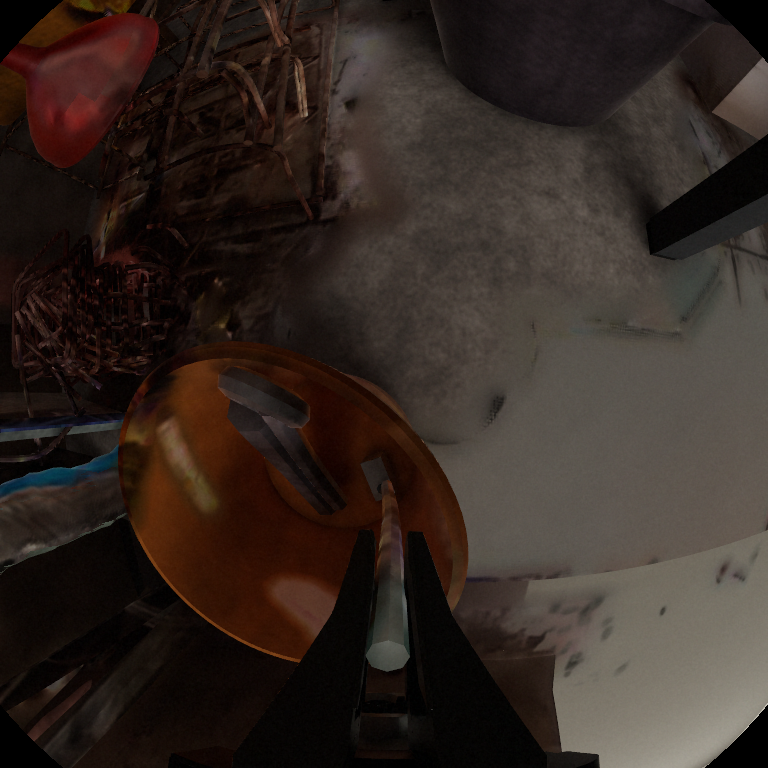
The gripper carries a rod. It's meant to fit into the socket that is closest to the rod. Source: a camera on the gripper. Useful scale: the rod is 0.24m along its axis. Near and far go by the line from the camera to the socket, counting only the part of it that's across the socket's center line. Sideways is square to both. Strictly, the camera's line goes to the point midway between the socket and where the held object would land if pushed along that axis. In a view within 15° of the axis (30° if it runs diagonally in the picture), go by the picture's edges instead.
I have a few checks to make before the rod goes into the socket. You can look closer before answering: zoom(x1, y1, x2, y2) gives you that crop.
zoom(350, 430, 450, 530)
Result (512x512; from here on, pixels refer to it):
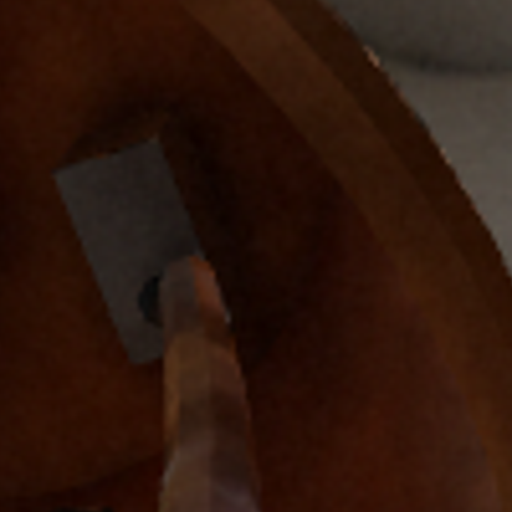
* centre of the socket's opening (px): (169, 302)
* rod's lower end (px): (189, 283)
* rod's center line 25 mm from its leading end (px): (189, 310)
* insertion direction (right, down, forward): [0.14, -0.05, 0.99]
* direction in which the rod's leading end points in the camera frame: [0.01, 0.12, 0.99]
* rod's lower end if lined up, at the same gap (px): (166, 309)
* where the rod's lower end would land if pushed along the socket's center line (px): (191, 276)

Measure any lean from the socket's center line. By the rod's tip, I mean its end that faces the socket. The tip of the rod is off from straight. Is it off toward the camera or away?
away

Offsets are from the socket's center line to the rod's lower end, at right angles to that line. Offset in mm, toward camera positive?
6 mm

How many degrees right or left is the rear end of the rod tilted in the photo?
4° right.

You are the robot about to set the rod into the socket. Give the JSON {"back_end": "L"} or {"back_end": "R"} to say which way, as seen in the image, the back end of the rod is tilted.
{"back_end": "R"}
